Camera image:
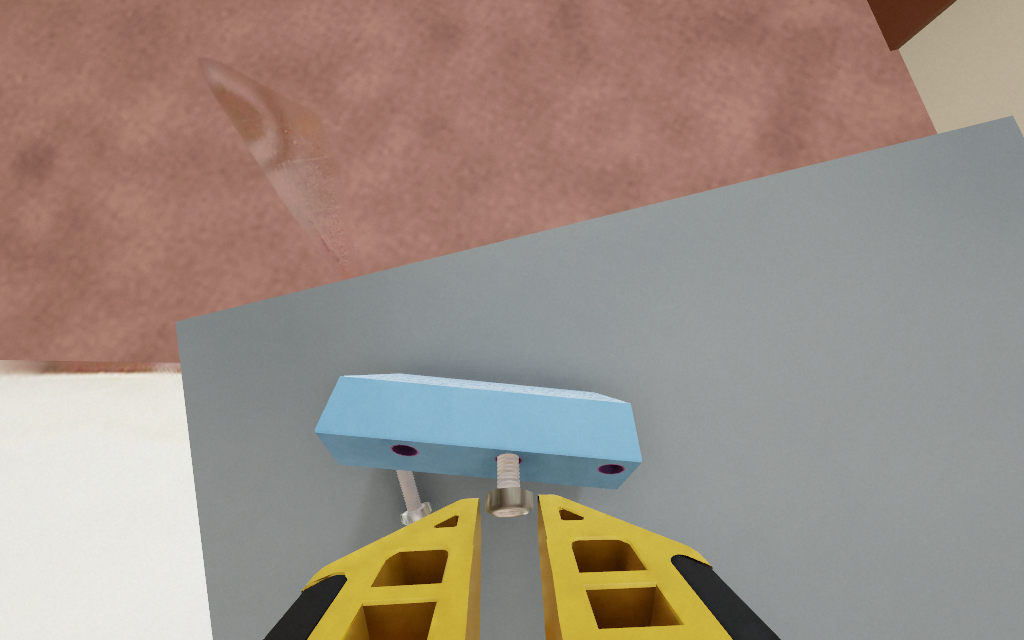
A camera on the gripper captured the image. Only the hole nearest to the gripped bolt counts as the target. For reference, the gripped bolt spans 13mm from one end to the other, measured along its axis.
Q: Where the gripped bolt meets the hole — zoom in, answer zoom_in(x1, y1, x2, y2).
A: zoom_in(440, 410, 560, 530)
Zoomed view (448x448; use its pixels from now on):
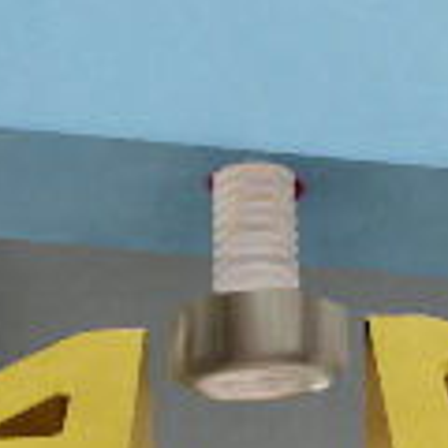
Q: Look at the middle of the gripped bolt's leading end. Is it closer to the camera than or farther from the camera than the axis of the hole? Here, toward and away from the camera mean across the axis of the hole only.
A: closer
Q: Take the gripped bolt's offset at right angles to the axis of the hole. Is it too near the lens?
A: Yes
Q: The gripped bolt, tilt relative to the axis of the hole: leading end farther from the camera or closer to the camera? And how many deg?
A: 0°
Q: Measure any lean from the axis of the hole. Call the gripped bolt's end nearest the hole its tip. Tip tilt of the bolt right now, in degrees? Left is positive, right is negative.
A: +5°
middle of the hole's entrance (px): [255, 186]
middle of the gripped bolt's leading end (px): [253, 179]
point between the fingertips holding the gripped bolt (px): [257, 370]
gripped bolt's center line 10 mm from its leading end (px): [257, 331]
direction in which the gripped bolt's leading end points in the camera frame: [-0.03, -0.73, 0.68]
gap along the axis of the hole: 0.4 mm
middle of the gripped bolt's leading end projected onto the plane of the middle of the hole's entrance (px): [253, 172]
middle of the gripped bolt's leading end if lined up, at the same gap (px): [255, 192]
